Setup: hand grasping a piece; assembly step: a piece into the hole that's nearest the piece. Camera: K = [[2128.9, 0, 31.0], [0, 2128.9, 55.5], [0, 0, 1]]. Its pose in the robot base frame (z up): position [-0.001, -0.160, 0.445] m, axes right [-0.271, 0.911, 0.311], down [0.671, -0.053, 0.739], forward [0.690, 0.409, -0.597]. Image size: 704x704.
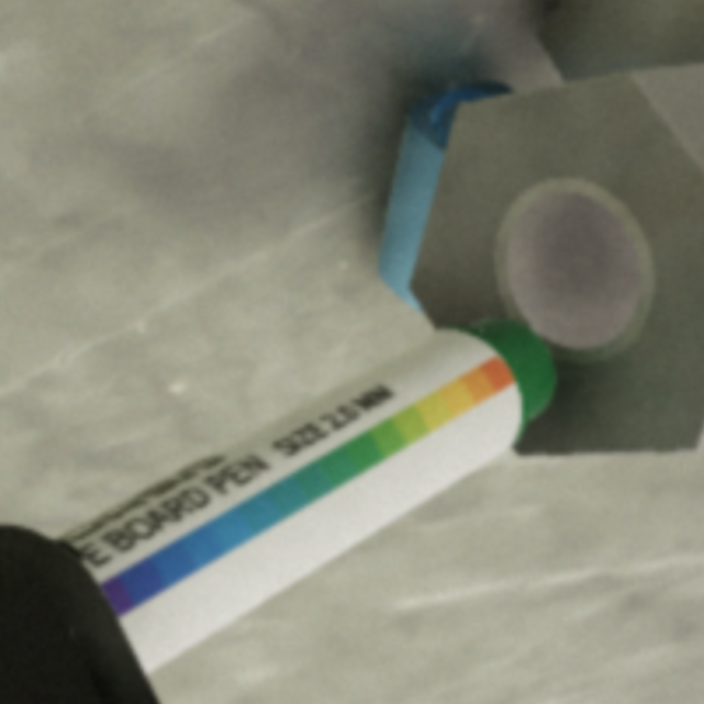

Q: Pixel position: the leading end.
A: [510, 366]

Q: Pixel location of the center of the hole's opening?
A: [571, 270]

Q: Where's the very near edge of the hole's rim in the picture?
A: [637, 254]

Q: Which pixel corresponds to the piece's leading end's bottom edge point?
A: [529, 417]

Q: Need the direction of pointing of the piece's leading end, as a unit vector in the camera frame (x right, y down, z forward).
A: [0.68, -0.20, 0.70]

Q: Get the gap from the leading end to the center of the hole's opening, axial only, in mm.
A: 1.9 mm

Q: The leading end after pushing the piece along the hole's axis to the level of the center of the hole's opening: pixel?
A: [524, 362]

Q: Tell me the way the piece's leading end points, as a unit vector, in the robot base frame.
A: [0.17, 0.92, -0.36]

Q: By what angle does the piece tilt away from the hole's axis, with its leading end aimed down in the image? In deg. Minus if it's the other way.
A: -9

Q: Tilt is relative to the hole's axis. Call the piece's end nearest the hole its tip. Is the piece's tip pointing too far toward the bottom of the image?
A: No

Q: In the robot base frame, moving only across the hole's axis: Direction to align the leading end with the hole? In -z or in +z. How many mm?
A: -z, 2.7 mm

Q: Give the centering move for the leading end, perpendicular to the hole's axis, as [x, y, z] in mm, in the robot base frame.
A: [-9.0, 1.5, -2.7]

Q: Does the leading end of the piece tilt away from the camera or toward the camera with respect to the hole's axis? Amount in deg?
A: away, 2 degrees

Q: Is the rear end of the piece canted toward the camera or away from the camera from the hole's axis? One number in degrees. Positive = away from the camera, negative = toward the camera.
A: -2

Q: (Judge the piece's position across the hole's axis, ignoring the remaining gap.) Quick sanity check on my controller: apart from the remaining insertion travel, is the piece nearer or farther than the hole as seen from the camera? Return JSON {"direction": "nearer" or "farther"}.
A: {"direction": "farther"}

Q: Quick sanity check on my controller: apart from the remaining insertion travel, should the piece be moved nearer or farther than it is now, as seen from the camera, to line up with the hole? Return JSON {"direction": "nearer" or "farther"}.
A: {"direction": "nearer"}

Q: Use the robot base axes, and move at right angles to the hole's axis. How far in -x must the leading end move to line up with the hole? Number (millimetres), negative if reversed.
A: 9.0

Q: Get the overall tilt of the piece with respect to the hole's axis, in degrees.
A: 9 degrees
